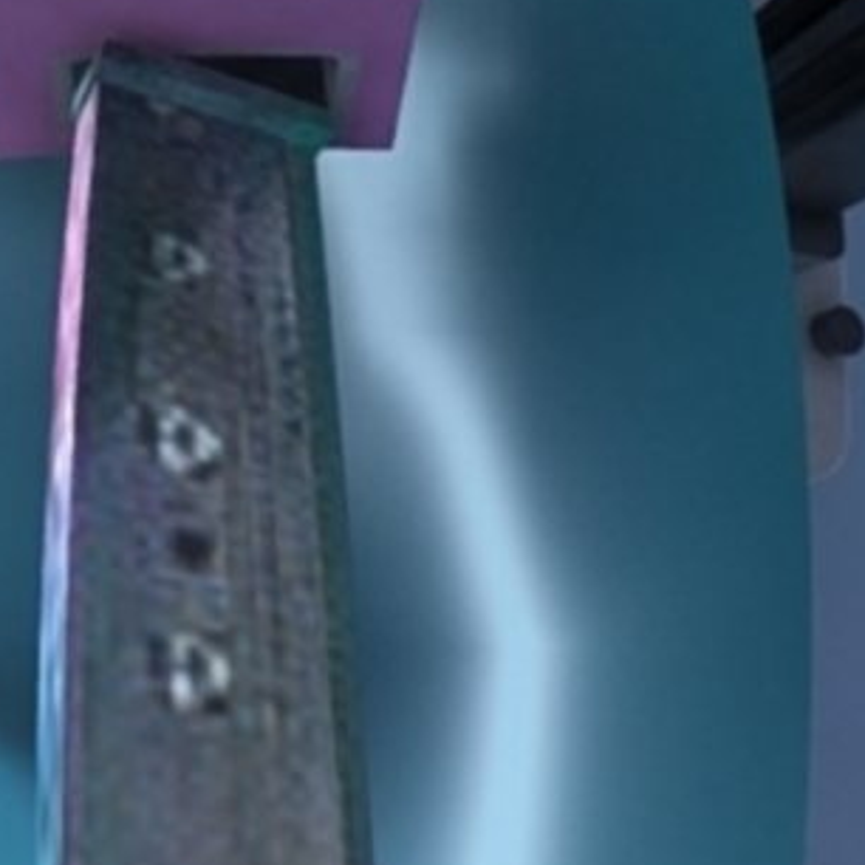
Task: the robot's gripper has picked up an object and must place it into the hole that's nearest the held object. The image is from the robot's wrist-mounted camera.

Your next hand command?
Roll the object 24 degrees anticlockwise, as seen from its tail end. Then slide it straight in.
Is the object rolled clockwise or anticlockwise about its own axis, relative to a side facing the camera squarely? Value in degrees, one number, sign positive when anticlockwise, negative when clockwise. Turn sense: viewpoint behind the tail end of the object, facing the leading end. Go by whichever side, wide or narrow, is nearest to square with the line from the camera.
-24
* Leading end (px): (205, 100)
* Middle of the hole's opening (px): (204, 93)
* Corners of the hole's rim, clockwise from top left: (70, 60), (339, 56), (330, 130), (79, 134)
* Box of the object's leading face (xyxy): [74, 33, 334, 164]
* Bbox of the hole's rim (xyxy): [70, 56, 339, 134]
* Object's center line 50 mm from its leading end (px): (207, 333)
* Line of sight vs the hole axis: 40 degrees
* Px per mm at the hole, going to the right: 6.2
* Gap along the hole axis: 2.1 mm
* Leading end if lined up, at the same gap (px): (204, 101)
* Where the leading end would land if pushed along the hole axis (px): (205, 92)
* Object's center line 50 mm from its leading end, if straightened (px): (207, 340)
